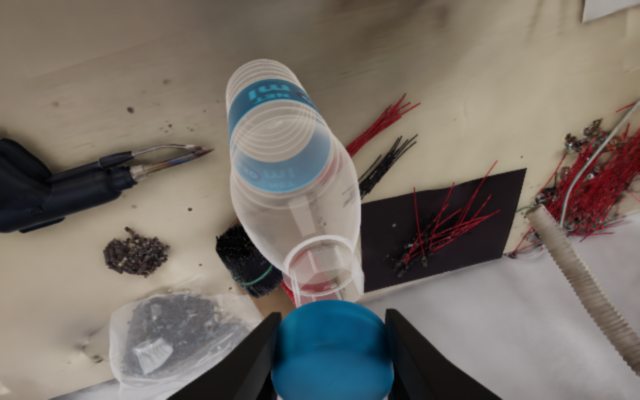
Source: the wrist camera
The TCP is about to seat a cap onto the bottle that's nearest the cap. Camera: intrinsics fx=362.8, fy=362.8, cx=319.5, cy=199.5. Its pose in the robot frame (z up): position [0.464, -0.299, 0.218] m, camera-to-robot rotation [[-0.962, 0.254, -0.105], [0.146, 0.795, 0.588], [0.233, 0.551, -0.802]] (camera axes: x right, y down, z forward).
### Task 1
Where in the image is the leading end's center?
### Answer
x=332, y=339
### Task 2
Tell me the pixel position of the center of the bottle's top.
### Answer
x=330, y=292
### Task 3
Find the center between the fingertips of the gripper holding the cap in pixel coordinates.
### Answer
x=332, y=327
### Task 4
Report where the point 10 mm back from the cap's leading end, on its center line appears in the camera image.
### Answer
x=332, y=370
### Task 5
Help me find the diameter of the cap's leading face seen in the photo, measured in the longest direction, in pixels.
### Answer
112
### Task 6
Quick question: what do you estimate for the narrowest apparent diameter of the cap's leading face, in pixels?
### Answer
75
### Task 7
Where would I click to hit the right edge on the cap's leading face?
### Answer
x=387, y=331
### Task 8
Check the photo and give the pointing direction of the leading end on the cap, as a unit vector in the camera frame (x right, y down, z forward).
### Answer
[0.02, -0.50, 0.87]
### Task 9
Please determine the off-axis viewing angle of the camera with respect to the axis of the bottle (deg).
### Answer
51
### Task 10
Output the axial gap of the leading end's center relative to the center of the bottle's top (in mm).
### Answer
23.4
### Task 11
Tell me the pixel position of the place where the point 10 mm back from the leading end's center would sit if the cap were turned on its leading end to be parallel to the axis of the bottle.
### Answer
x=341, y=370
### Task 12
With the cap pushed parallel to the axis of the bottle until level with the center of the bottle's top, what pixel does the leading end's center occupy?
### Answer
x=314, y=281
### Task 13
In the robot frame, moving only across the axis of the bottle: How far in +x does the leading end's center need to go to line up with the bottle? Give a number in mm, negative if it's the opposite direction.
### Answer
-4.7
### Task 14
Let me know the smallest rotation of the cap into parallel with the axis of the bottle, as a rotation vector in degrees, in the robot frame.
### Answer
[-7, -14, 0]
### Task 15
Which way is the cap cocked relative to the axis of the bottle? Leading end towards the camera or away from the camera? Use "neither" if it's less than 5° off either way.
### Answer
away
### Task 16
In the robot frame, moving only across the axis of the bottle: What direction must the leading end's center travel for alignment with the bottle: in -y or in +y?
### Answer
+y
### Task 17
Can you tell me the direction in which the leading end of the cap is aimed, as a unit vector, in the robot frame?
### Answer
[-0.24, 0.12, -0.96]
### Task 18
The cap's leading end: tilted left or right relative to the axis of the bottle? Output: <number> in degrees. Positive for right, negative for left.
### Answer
13
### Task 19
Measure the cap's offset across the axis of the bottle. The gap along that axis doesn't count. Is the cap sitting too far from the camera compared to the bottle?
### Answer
No
